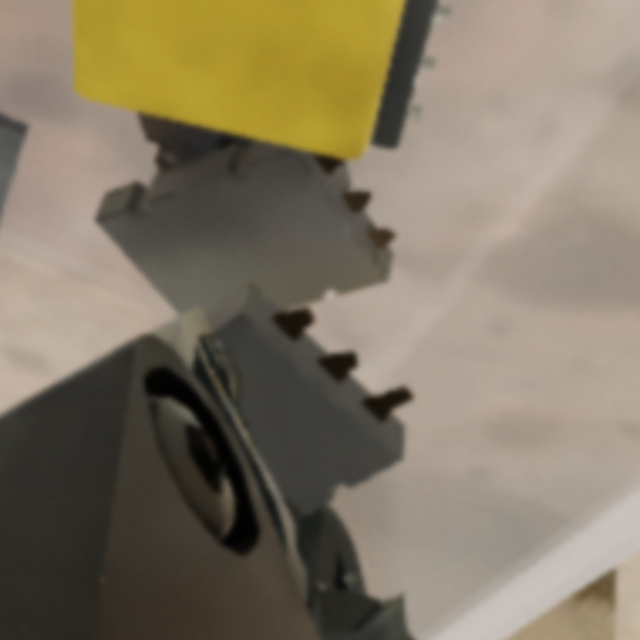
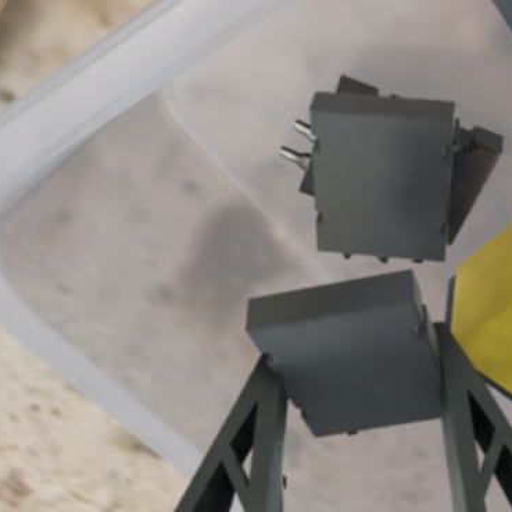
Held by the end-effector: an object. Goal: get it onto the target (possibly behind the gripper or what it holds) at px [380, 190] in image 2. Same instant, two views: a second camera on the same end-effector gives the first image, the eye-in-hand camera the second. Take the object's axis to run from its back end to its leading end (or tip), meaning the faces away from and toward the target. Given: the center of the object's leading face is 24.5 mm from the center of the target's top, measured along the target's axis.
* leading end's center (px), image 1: (227, 423)
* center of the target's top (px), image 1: (239, 253)
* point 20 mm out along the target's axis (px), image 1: (194, 399)
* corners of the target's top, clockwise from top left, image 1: (91, 221), (293, 148), (388, 284), (194, 338)
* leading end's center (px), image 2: (359, 343)
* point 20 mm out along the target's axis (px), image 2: (359, 286)
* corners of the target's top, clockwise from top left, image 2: (308, 108), (454, 119), (445, 264), (316, 252)
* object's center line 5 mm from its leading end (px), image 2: (359, 378)
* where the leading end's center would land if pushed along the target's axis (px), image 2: (384, 221)
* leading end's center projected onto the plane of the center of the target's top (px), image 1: (279, 235)
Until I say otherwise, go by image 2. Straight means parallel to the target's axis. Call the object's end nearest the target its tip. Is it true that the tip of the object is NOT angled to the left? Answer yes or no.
no
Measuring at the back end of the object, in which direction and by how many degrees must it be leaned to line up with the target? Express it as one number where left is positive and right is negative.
+10°
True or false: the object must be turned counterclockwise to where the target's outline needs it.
False
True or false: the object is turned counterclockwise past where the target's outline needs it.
True
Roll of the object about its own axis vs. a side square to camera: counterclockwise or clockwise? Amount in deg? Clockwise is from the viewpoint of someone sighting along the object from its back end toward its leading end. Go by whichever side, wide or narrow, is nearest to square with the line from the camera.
counterclockwise, 15°
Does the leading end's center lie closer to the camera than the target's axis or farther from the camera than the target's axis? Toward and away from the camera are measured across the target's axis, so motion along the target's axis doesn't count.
farther
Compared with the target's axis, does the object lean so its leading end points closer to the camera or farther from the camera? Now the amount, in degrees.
closer, 8°
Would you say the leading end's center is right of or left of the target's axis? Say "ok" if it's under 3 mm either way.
ok
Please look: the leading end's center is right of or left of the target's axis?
right
